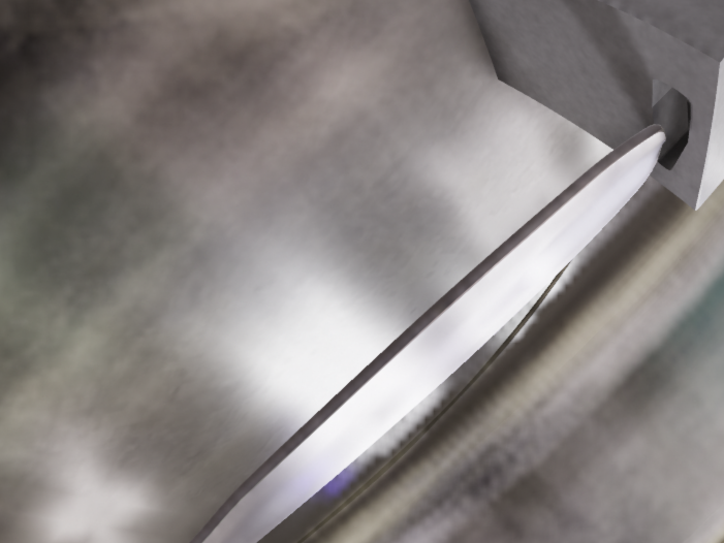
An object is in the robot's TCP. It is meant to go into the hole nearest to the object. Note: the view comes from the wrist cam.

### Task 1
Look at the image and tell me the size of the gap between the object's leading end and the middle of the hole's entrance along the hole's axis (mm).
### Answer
0.4 mm
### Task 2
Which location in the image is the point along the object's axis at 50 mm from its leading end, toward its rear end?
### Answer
(446, 353)
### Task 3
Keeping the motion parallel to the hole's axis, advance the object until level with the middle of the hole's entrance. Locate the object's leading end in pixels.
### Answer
(664, 135)
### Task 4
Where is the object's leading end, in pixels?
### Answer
(663, 136)
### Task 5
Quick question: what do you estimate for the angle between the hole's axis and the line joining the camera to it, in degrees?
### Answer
56°
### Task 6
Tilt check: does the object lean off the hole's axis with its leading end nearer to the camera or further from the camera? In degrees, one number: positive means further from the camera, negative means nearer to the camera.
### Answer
5
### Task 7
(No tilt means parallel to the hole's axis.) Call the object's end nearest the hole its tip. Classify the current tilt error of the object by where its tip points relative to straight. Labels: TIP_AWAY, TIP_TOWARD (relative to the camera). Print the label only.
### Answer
TIP_AWAY
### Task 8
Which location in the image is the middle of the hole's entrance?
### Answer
(669, 131)
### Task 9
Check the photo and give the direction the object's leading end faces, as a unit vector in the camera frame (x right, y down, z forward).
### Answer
[0.72, -0.67, -0.16]
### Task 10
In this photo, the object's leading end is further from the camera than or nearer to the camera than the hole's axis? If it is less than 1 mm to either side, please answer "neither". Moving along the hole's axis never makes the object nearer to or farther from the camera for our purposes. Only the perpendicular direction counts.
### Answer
Further
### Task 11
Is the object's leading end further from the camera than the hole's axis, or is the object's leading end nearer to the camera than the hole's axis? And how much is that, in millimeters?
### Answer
Further, 1.9 mm
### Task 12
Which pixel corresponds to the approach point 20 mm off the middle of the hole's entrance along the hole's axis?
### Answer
(593, 210)
